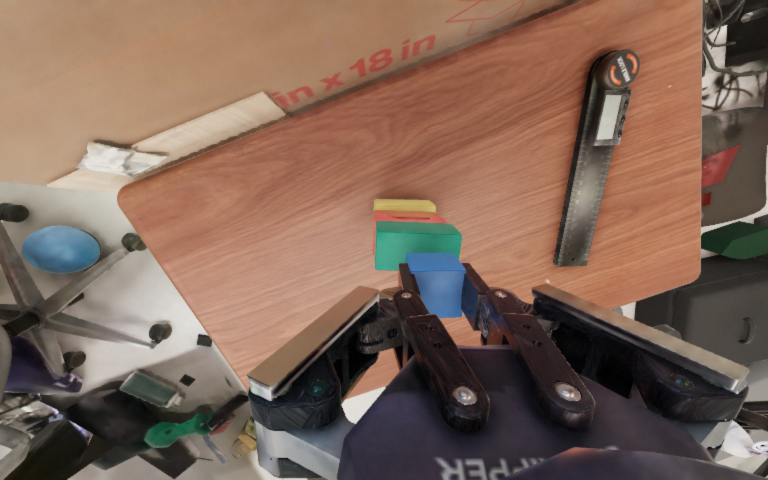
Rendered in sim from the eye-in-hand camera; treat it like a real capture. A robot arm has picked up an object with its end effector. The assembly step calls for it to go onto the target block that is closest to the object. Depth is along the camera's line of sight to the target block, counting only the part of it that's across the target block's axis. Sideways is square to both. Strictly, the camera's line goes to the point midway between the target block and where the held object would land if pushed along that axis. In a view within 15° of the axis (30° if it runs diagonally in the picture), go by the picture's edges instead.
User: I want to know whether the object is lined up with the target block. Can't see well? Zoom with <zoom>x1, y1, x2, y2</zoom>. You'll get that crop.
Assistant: <zoom>340, 200, 500, 360</zoom>
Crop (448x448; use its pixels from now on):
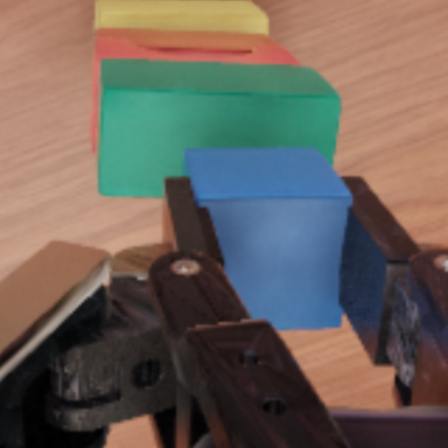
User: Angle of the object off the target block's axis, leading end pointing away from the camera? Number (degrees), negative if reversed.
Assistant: 2
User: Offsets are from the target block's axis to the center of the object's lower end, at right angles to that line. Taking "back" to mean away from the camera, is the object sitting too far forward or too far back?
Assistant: too far back
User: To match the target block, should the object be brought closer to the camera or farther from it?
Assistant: Closer
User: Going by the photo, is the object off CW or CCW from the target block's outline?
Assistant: It's off 3° CCW.
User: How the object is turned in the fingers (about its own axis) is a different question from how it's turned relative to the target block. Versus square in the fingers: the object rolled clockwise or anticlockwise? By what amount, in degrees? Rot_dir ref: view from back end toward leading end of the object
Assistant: 0 degrees
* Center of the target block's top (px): [219, 147]
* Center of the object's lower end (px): [247, 206]
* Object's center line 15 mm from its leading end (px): [259, 235]
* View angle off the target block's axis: 23 degrees
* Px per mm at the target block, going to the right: 4.1
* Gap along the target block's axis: 19.0 mm
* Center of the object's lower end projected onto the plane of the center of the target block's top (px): [231, 174]
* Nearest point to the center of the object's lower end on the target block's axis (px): [233, 177]
